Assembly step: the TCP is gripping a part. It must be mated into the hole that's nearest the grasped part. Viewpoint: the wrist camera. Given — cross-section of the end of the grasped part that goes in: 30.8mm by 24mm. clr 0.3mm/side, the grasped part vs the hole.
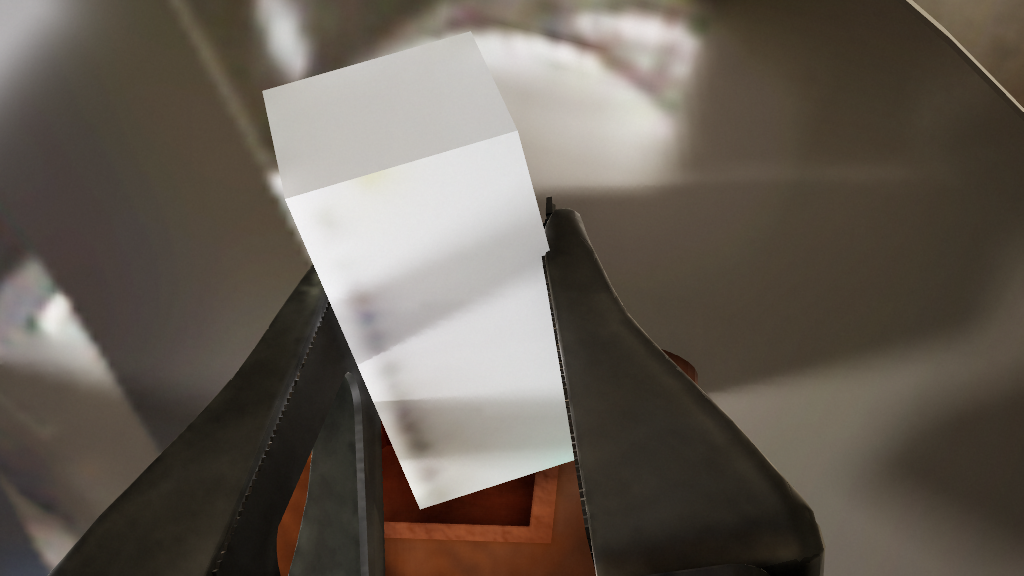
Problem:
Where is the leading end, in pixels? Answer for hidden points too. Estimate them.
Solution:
[492, 422]

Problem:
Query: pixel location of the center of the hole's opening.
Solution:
[442, 457]

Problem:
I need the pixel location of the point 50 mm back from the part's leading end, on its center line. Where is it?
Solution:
[434, 197]

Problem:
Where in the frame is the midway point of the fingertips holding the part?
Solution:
[452, 259]

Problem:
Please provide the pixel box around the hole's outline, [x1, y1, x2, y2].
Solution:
[333, 396, 544, 526]

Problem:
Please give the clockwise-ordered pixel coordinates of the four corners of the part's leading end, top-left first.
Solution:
[390, 397], [559, 344], [603, 450], [419, 509]

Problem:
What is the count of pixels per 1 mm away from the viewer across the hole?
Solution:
4.9

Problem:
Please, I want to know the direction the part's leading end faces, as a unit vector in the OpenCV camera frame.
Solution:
[0.15, 0.69, 0.71]

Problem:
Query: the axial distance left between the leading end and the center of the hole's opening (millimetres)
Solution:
1.9 mm

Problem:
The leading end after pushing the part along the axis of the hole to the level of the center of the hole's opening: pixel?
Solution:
[494, 429]

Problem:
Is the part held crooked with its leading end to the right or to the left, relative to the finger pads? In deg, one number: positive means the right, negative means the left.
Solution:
-2

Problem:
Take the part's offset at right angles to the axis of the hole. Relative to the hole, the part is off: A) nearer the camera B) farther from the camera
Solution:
B

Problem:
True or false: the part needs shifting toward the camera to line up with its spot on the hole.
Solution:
True

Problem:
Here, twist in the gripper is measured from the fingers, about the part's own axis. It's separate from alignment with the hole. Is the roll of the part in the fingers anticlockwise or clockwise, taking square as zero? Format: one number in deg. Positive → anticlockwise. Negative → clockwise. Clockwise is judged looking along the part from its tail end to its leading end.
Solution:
12

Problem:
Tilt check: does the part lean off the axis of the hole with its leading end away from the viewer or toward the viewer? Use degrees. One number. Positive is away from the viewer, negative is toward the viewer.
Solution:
-1

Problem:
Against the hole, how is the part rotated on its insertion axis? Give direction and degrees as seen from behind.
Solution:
Anticlockwise 22°

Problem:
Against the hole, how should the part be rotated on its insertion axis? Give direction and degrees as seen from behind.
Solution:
Clockwise 22°
